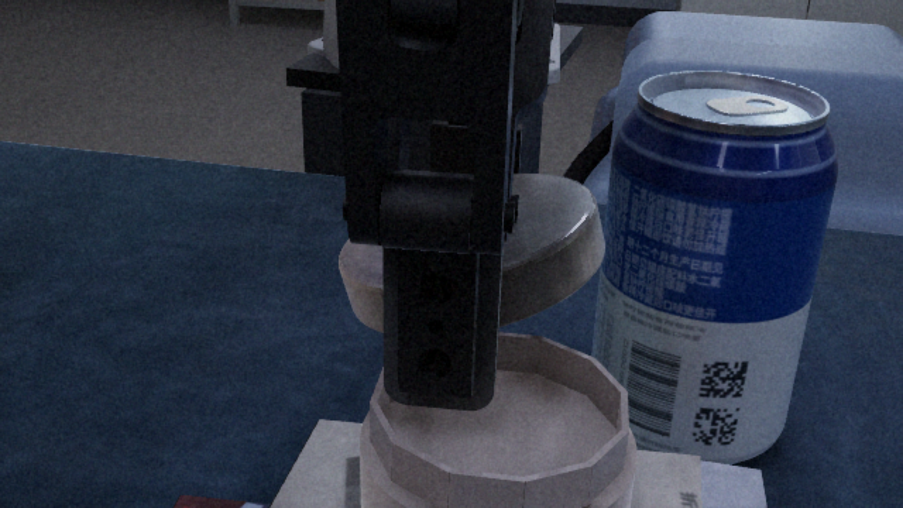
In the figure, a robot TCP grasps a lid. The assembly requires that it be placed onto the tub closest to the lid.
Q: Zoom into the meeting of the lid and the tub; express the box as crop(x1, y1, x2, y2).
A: crop(320, 18, 810, 508)
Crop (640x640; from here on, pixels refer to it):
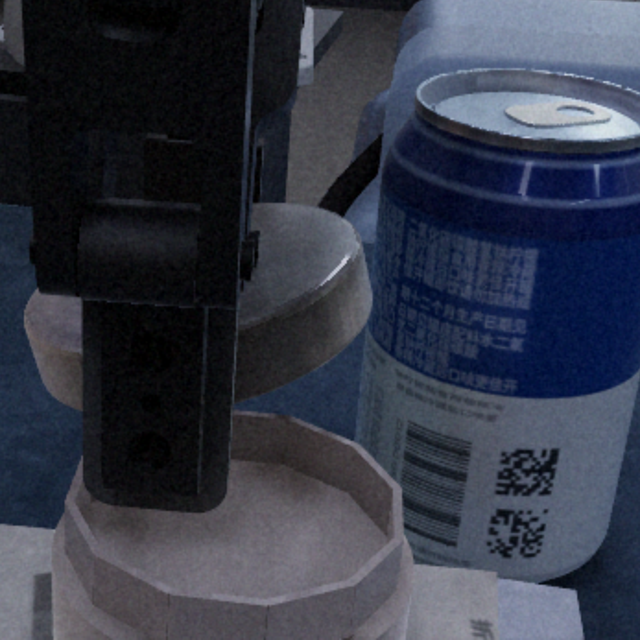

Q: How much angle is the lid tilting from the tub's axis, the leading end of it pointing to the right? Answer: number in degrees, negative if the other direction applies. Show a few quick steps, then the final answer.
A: Leading end at (205, 333)
10 mm back along its center line: (192, 281)
If it were straight, that would be at (207, 281)
The difference has a component of 15.8 px to the left
At about 5.9 px/mm, that's 15.8 / 5.9 = 2.7 mm
Its top leans asin(2.7 / 10) = 16° that way, so its leading end points to the right
Answer: 16

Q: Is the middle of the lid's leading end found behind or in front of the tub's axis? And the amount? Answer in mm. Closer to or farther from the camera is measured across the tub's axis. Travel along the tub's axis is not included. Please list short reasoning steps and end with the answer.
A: Leading end at (205, 333), tub at (236, 493)
Gap along the axis ≈ 10.2 mm
Pushed straight on, it lands at (203, 385)
Its miss has a component of 105.8 px away from the viewer
Scale that way ≈ 3.2 px/mm
Offset = 105.8 / 3.2 = 33.1 mm
Answer: Behind, 33.1 mm

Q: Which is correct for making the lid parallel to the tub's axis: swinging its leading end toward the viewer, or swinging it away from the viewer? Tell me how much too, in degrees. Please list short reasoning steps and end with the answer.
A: Leading end at (205, 333)
10 mm back along its center line: (192, 281)
If it were straight, that would be at (207, 281)
The difference has a component of 0.7 px away from the viewer
At about 2.48 px/mm, that's 0.7 / 2.48 = 0.3 mm
Its top leans asin(0.3 / 10) = 2° that way, so its leading end points toward the viewer
Answer: Away, 2°

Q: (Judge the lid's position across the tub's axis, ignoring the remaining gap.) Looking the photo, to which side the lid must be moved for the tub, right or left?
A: Right

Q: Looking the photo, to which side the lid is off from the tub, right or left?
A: Left

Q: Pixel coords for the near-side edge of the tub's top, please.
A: (233, 603)

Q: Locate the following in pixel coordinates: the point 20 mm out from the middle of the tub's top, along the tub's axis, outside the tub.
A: (242, 379)

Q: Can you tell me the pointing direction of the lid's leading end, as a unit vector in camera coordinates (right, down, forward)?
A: [0.24, 0.89, 0.39]

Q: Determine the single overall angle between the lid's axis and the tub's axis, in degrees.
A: 16°
